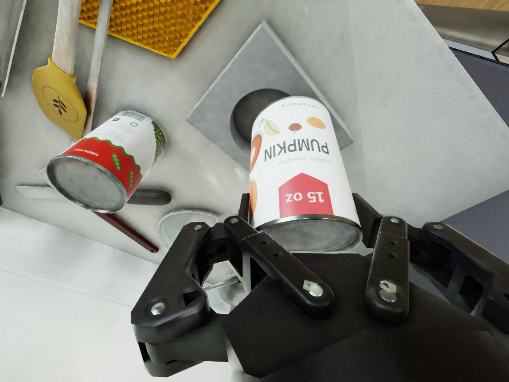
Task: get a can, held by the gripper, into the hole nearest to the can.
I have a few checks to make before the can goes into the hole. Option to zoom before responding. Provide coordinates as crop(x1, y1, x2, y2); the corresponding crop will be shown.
crop(200, 0, 490, 290)
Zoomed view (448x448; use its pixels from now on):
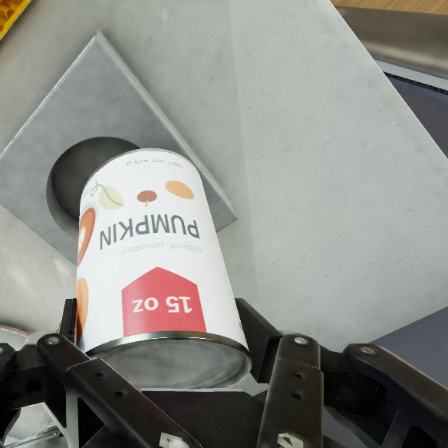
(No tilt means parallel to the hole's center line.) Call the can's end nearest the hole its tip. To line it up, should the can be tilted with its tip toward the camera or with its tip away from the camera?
Tilt it 13° with its tip away from the camera.
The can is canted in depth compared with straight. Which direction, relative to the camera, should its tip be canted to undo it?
Away from the camera
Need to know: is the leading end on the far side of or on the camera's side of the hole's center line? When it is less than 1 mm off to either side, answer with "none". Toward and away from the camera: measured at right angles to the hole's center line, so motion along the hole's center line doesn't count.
Camera's side
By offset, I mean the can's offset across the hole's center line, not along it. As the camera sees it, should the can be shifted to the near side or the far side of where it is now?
the far side
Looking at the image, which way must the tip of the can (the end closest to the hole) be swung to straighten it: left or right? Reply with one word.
right
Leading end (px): (139, 202)
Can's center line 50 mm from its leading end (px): (146, 265)
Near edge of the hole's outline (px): (100, 135)
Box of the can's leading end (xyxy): [80, 146, 202, 244]
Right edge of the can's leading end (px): (201, 198)
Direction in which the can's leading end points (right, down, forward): [0.02, -0.82, 0.57]
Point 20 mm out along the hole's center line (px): (101, 211)
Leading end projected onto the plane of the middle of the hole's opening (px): (138, 187)
